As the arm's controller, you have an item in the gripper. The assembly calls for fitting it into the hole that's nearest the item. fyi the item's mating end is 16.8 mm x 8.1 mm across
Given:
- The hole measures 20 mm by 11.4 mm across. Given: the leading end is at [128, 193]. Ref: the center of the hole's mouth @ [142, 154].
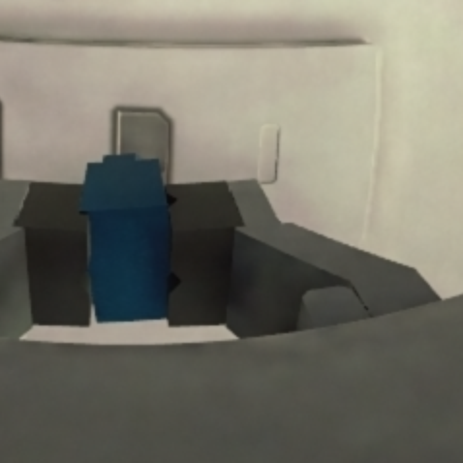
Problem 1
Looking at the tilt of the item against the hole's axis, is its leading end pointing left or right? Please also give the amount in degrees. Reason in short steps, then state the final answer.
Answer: Leading end at [128, 193]
20 mm back along its center line: [130, 249]
If it were straight, that would be at [121, 238]
The difference has a component of 9.9 px right
At about 6.69 px/mm, that's 9.9 / 6.69 = 1.5 mm
Its back end leans asin(1.5 / 20) = 4° that way, so its leading end points left
So: left, 4 deg
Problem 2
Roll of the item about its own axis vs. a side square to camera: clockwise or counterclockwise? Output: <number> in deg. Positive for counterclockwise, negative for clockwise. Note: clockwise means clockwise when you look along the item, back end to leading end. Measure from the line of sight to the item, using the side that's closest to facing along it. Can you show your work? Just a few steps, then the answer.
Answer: Across its leading end, its midline runs from [107, 195] to [150, 191]
Square to the camera, that would run from [107, 193] to [150, 192]
So it's rolled about 4° counterclockwise
So: 4
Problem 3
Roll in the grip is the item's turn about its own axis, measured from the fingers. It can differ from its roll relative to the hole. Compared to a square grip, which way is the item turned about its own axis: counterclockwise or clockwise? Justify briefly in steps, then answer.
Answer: Across its leading end, its midline runs from [107, 195] to [150, 191]
Square in the fingers, that would run from [107, 193] to [150, 193]
So it's rolled about 5° counterclockwise
So: counterclockwise
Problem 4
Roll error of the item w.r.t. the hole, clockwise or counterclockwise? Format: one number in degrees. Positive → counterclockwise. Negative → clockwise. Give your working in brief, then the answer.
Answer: Across its leading end, its midline runs from [107, 195] to [150, 191]
Matched to the hole, that would run from [107, 193] to [150, 193]
So it's rolled about 6° counterclockwise
So: 6
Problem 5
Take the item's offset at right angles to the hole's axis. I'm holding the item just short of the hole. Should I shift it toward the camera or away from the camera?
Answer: I should shift it toward the camera.
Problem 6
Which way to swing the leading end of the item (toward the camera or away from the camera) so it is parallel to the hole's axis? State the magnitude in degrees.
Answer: away, 5 deg
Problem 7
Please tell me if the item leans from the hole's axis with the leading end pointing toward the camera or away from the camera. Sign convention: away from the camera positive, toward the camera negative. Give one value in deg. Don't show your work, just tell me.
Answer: -5
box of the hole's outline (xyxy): [116, 112, 168, 195]
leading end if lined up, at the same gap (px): [138, 188]
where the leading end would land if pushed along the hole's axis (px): [134, 158]
